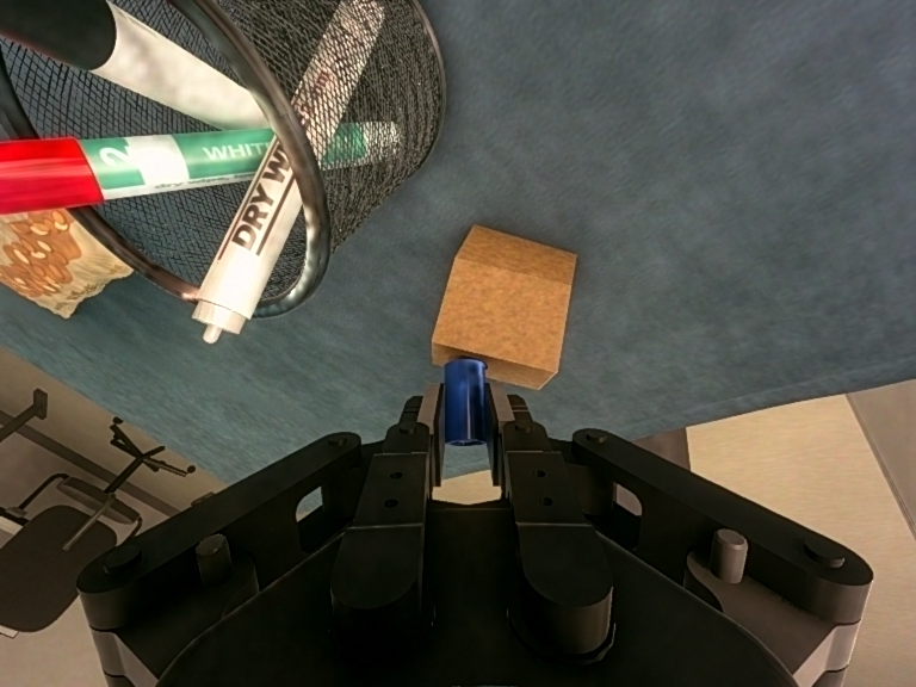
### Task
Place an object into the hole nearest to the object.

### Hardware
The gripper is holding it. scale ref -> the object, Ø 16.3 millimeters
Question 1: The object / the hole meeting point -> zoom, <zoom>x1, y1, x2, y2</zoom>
<zoom>360, 320, 540, 500</zoom>
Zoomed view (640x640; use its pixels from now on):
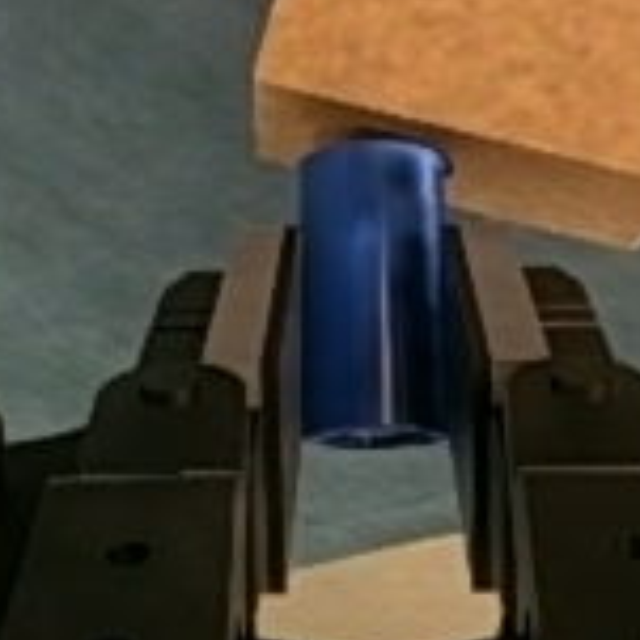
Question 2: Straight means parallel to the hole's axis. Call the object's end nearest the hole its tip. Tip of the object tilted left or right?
Left
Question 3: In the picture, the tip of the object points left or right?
left
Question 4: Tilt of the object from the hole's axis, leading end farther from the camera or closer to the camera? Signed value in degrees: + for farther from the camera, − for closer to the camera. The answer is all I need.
2
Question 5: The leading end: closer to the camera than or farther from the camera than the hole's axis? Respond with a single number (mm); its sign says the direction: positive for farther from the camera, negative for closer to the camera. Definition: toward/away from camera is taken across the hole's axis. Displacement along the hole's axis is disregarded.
-9
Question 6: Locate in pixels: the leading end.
[369, 163]
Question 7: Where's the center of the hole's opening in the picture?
[381, 154]
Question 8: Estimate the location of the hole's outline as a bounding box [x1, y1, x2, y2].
[310, 125, 453, 181]
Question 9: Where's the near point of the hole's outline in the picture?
[387, 131]
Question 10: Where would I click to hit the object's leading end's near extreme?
[374, 139]
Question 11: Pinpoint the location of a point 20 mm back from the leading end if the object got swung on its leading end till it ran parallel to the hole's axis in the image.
[326, 337]
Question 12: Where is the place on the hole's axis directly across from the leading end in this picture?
[373, 188]
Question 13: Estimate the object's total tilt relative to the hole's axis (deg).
15
